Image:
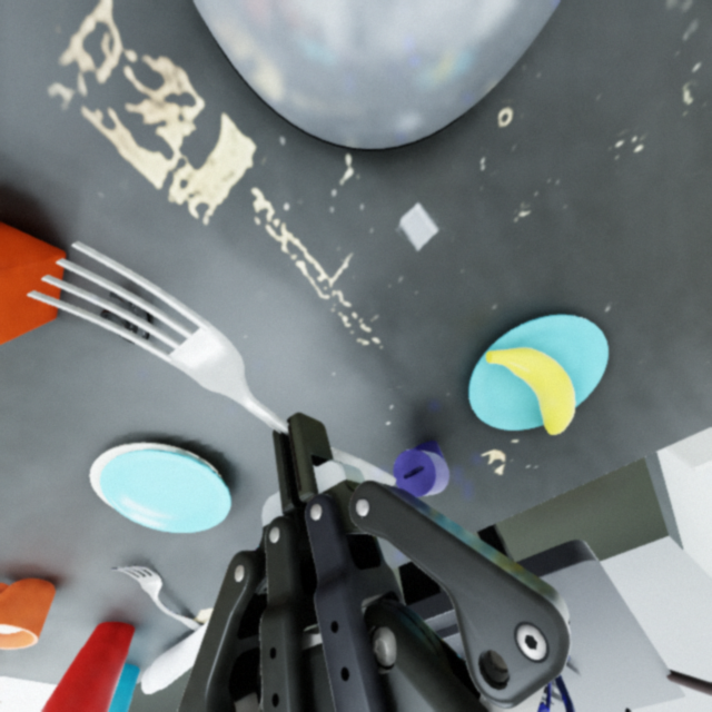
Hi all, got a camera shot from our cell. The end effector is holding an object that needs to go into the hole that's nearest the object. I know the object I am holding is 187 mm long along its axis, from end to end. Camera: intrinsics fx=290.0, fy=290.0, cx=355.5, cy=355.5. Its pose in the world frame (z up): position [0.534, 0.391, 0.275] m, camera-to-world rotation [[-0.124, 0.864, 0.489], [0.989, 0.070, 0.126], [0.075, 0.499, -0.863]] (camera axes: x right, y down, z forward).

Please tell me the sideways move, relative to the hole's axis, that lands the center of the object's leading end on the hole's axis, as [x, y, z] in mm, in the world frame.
[-10.2, 7.5, -3.1]

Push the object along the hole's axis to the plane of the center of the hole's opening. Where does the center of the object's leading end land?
(400, 485)

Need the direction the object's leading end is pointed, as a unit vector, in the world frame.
[0.71, 0.68, -0.18]

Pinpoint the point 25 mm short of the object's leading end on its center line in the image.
(368, 473)

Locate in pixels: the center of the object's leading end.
(389, 486)

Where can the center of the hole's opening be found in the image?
(413, 472)

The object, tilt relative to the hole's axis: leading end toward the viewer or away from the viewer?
toward

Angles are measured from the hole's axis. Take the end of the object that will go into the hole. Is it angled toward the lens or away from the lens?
Toward the lens

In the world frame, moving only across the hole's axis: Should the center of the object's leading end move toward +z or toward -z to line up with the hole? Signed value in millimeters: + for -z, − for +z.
3

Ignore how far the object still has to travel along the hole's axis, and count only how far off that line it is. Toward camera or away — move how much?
10 mm toward the camera.

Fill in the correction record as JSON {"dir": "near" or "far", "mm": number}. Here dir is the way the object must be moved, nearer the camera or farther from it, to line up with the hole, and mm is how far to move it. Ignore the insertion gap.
{"dir": "near", "mm": 10}

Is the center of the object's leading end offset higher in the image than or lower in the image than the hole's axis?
lower

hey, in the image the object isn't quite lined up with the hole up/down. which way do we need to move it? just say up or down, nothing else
up

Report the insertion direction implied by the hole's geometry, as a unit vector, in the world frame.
[0.61, 0.63, -0.49]

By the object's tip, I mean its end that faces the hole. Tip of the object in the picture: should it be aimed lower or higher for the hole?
higher

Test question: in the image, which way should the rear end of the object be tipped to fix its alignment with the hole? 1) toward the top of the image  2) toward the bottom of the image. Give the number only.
2

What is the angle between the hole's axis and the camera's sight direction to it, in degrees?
20
